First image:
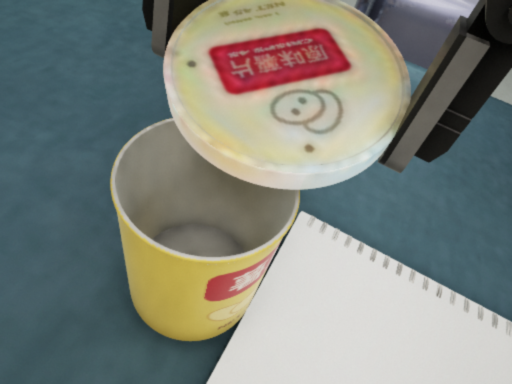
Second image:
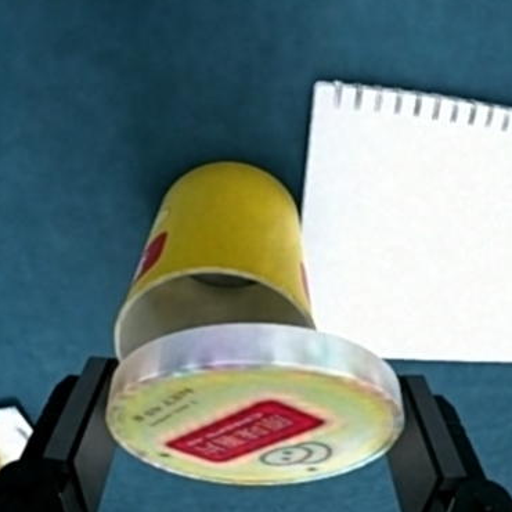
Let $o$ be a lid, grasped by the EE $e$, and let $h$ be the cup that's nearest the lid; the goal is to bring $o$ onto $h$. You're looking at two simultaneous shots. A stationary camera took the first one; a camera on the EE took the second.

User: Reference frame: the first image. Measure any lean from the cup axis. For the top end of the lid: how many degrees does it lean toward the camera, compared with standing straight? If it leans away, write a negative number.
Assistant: +13°
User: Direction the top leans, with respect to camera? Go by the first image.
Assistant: Toward the camera.
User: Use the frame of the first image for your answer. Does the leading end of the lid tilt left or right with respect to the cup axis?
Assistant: Right
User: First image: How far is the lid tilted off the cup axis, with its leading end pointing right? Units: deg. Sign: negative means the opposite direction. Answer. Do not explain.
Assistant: 5
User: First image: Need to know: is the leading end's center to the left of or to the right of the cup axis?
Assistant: Right
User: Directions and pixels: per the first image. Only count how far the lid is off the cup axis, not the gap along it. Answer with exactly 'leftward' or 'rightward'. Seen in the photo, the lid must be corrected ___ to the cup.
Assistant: leftward
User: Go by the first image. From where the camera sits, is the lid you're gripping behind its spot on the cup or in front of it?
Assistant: Behind
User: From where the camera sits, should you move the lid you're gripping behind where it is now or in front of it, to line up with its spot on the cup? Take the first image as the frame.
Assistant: In front
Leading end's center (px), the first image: (284, 86)
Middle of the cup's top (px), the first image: (210, 177)
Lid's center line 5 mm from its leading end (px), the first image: (287, 75)
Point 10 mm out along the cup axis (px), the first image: (213, 157)
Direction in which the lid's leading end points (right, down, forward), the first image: [-0.09, 0.44, 0.89]
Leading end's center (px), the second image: (255, 407)
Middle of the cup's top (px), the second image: (215, 355)
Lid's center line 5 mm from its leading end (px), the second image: (255, 426)
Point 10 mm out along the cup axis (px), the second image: (214, 377)
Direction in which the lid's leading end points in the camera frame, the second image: [-0.02, -0.75, 0.66]
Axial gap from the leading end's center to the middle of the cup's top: 36 mm
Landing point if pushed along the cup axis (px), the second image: (255, 316)
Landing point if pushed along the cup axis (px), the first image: (260, 164)
